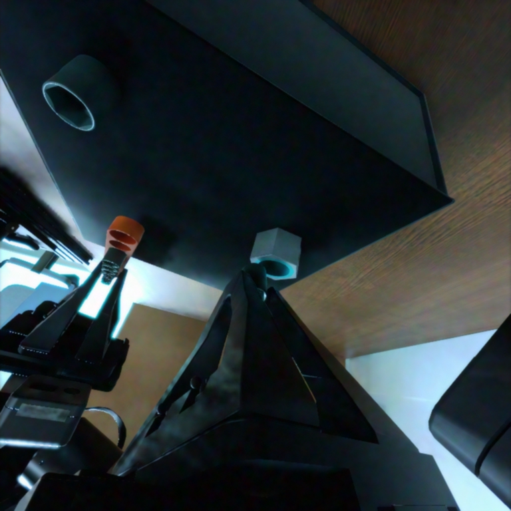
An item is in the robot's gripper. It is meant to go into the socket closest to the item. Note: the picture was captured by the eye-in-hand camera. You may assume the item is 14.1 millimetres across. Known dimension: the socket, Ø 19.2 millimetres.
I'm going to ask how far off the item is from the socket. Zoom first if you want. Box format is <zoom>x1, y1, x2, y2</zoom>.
<zoom>190, 200, 320, 330</zoom>
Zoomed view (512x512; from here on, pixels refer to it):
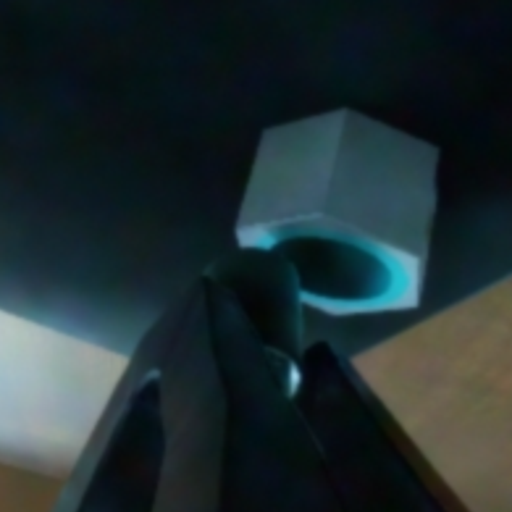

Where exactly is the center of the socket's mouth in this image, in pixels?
[328, 270]

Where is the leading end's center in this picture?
[250, 283]

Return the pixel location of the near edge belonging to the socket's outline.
[338, 240]

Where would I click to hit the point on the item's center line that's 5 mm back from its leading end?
[250, 306]

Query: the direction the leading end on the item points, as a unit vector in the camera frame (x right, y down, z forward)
[-0.02, -0.59, 0.81]

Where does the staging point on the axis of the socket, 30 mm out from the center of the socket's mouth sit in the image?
[284, 466]

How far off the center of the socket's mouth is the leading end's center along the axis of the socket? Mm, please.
6.6 mm

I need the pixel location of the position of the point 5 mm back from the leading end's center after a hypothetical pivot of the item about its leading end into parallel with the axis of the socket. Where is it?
[241, 314]

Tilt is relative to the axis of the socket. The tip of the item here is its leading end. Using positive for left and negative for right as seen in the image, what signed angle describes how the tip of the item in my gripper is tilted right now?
12°

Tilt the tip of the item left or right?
Right

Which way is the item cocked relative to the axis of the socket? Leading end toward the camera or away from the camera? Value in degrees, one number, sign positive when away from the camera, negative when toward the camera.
26

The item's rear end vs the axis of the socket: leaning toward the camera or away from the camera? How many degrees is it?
toward, 26°

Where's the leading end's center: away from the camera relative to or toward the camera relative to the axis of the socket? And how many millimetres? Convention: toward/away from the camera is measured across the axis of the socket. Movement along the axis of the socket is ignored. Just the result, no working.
toward, 3.0 mm

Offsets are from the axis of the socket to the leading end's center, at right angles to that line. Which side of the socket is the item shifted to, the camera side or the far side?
The camera side, 3.0 mm.

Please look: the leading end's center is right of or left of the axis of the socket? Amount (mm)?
left, 10.7 mm

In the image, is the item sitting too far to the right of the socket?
No

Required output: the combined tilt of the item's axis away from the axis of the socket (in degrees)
28°
